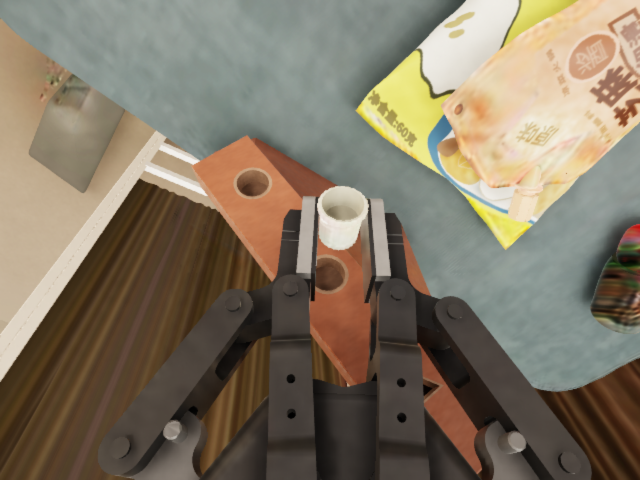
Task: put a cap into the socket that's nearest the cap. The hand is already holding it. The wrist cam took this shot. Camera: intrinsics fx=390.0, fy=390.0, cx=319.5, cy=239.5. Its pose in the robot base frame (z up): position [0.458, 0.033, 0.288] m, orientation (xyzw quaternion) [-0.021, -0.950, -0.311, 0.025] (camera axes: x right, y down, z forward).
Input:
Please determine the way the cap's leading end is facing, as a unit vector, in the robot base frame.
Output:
[0.03, 0.95, -0.32]

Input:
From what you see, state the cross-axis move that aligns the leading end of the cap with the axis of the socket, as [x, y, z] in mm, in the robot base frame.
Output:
[3.7, 1.7, 3.2]

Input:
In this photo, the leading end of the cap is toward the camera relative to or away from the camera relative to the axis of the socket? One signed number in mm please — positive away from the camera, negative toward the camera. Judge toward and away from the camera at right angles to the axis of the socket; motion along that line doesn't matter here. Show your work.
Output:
Leading end at [337, 236], socket at [327, 273]
Gap along the axis ≈ 34.9 mm
Pushed straight in, it lands at [333, 266]
Its miss has a component of 7.8 px away from the camera
Scale that way ≈ 1.83 px/mm
Offset = 7.8 / 1.83 = 4.3 mm
So: 4.3

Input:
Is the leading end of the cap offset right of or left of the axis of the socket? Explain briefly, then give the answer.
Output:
Leading end at [337, 236], socket at [327, 273]
Gap along the axis ≈ 34.9 mm
Pushed straight in, it lands at [333, 266]
Its miss has a component of 5.8 px right
Scale that way ≈ 1.96 px/mm
Offset = 5.8 / 1.96 = 3.0 mm
So: right

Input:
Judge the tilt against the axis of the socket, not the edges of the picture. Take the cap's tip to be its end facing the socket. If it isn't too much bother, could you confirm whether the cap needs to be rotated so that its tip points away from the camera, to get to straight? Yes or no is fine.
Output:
Yes

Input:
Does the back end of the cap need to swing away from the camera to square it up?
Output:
No

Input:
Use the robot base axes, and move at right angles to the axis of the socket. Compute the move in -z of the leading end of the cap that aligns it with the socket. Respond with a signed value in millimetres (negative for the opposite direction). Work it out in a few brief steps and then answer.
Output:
Move right ≈ -3.0 mm, along [-0.98, 0.10, 0.16]
Move away from the camera ≈ -4.2 mm, along [-0.18, -0.46, -0.87]
z: -3.0 × 0.16 + -4.2 × -0.87 = 3.2 mm
So: -3.2

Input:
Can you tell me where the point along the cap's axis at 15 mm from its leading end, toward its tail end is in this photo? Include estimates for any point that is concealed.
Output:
[340, 214]

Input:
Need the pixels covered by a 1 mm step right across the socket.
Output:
2.0

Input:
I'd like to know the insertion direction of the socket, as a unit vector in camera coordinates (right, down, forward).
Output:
[-0.02, 0.44, 0.90]

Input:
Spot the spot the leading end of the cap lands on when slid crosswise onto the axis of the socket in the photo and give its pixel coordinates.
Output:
[329, 244]
